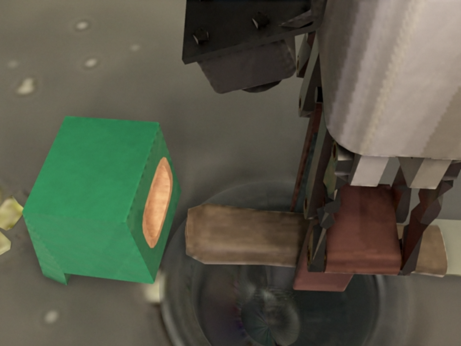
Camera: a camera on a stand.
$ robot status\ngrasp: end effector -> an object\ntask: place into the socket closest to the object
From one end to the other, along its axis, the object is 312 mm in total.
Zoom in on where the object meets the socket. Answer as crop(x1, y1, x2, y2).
crop(70, 126, 290, 346)
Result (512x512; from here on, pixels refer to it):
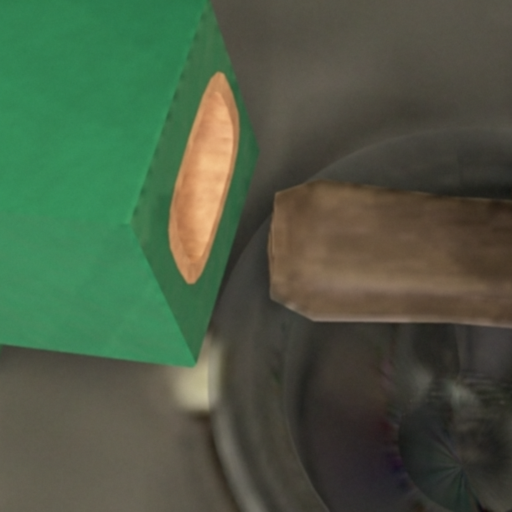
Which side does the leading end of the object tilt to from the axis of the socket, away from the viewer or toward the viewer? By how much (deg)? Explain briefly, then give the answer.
If it were straight, the object would be seen about 74° from end-on
It's seen about 91° from end-on
Its back end leans 91 - 74 = 17° away from the viewer, so its leading end points toward the viewer
Answer: Toward, 17°
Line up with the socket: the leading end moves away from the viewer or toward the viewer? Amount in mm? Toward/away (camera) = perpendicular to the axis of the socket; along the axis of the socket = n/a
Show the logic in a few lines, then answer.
Leading end at (267, 244), socket at (206, 176)
Gap along the axis ≈ 7.9 mm
Pushed straight in, it lands at (224, 239)
Its miss has a component of 24.8 px away from the viewer
Scale that way ≈ 1.86 px/mm
Offset = 24.8 / 1.86 = 13.3 mm
Answer: Toward, 13.3 mm
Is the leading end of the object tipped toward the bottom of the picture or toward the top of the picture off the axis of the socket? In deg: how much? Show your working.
Leading end at (267, 244)
30 mm back along its center line: (437, 257)
If it were straight, that would be at (435, 262)
The difference has a component of 4.3 px toward the top of the picture
At about 5.81 px/mm, that's 4.3 / 5.81 = 0.7 mm
Its back end leans asin(0.7 / 30) = 1° that way, so its leading end points toward the bottom of the picture
Answer: Down, 1°
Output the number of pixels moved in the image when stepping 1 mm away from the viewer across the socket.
1.9
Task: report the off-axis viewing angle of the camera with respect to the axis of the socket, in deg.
71°
